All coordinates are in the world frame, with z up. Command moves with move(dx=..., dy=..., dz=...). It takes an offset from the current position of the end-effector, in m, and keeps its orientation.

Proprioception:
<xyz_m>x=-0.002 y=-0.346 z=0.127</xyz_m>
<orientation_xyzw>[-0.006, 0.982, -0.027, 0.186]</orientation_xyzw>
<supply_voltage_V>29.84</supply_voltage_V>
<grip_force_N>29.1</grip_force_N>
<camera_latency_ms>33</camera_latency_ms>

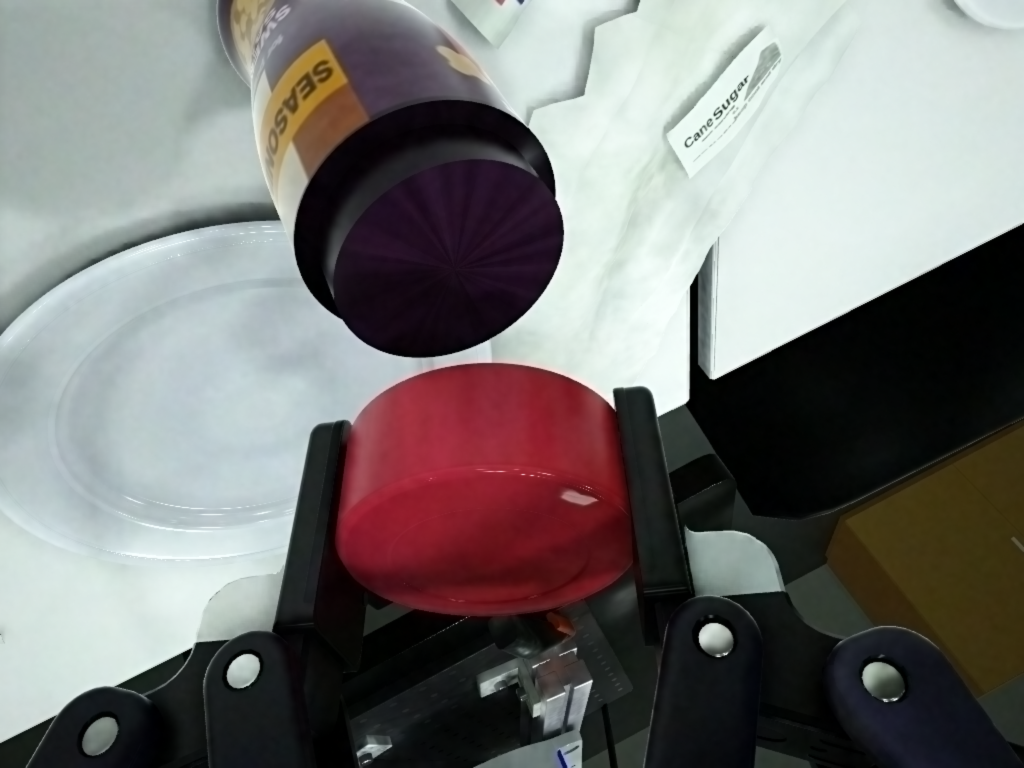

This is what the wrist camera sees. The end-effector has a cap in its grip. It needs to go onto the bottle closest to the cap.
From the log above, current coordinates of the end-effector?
x=-0.002 y=-0.346 z=0.127

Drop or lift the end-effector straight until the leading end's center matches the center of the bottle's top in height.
move(dx=0.000, dy=0.000, dz=-0.023)

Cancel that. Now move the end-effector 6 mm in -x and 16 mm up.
move(dx=-0.006, dy=0.000, dz=0.016)
